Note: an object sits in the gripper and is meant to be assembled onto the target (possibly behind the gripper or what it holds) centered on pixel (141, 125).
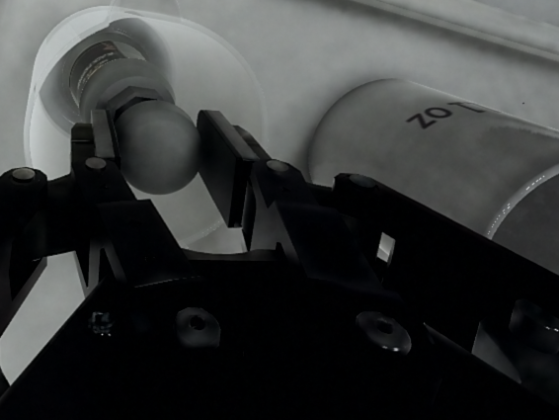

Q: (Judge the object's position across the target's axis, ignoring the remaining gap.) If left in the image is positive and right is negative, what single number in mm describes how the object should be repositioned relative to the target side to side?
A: +3 mm

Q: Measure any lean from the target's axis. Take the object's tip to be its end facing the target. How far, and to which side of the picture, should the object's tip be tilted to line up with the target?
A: 5° to the left

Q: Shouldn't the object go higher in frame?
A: Yes

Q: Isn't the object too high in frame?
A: No

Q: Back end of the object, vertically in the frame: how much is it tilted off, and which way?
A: 7°, up

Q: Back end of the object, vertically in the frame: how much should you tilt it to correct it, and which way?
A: 7°, down

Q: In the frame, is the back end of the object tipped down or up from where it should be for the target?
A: up
